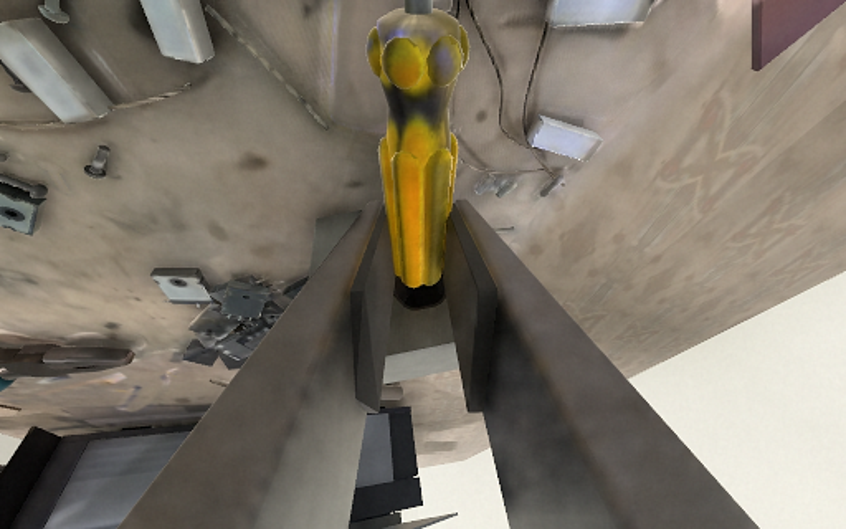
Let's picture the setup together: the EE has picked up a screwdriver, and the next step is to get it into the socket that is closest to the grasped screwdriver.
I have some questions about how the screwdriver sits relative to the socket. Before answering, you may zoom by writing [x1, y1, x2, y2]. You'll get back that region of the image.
[250, 70, 550, 370]
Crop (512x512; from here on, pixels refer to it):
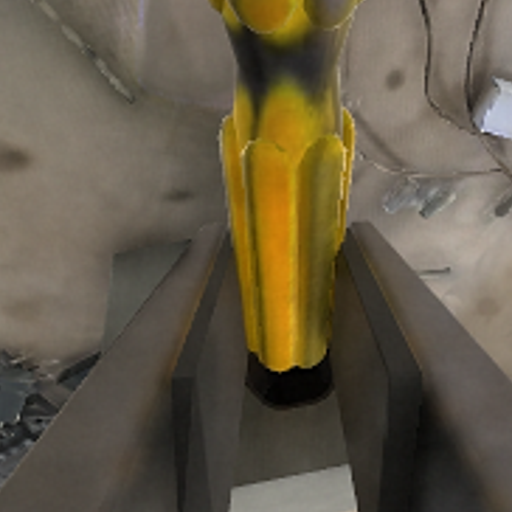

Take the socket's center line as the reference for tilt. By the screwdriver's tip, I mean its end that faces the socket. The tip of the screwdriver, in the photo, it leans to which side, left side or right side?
left

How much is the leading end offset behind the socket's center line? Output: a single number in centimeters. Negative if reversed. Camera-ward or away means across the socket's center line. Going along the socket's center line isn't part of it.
+0.16

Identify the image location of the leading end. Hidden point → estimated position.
(288, 343)

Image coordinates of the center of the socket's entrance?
(291, 365)

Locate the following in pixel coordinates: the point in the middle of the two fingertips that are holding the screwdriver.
(289, 298)

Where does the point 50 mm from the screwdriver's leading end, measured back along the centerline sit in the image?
(287, 109)

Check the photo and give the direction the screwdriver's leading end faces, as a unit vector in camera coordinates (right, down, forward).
[-0.01, 0.63, 0.77]

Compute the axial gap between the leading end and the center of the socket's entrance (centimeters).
0.58 cm

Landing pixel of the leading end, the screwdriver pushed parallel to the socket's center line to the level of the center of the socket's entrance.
(291, 359)

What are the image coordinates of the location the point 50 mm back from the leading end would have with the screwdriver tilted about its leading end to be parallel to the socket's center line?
(244, 110)
